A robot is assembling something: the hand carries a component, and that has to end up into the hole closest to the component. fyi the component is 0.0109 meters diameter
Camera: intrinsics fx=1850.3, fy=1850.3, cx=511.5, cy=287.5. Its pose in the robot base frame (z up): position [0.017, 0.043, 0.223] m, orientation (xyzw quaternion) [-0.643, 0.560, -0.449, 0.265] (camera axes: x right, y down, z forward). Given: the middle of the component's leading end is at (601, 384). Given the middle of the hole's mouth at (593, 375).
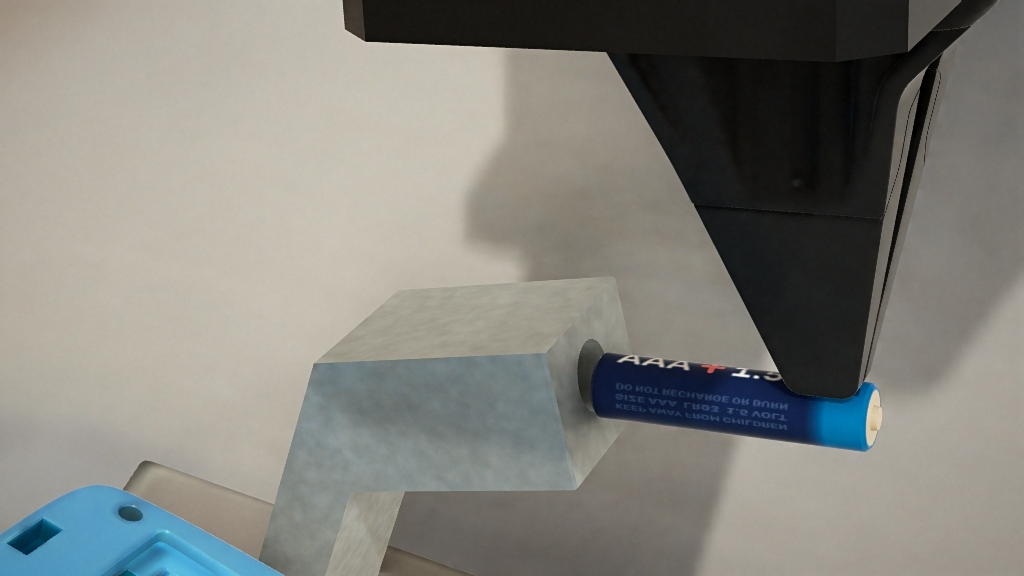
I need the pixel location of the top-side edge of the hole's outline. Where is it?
(591, 338)

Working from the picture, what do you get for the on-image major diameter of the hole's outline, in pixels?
73

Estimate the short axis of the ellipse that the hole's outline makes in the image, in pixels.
31

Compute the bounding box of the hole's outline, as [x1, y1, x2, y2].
[577, 339, 608, 411]

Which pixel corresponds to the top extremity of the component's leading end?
(604, 351)

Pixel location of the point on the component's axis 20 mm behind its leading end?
(716, 398)

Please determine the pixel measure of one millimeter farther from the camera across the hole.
2.5

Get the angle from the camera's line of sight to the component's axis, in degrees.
69.2

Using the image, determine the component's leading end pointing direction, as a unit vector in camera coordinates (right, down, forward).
[-0.91, -0.09, 0.41]

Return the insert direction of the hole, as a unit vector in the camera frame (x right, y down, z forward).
[-0.89, 0.06, 0.46]

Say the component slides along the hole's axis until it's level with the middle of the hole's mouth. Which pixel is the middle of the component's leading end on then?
(593, 384)

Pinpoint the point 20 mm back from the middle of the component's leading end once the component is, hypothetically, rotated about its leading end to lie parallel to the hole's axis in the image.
(713, 380)

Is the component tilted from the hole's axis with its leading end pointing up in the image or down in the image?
up

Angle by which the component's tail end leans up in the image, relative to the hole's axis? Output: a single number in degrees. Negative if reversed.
-8.5

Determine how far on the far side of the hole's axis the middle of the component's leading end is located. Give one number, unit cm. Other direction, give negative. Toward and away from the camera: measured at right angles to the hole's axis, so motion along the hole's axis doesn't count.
0.0

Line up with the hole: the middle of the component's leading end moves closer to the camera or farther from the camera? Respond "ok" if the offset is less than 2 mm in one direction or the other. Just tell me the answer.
ok

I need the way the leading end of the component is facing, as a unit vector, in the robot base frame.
[0.43, 0.83, -0.36]

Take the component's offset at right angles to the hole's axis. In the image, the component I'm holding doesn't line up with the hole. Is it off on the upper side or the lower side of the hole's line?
lower

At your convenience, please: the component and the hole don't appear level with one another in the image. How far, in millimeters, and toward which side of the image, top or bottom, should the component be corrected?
Toward the top, 2 mm

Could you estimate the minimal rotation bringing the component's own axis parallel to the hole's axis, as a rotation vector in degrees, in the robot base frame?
[-8, 4, 0]

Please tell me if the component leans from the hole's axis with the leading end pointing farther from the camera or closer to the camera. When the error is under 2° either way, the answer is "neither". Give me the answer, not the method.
closer

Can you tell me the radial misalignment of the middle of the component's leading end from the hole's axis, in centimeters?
0.2
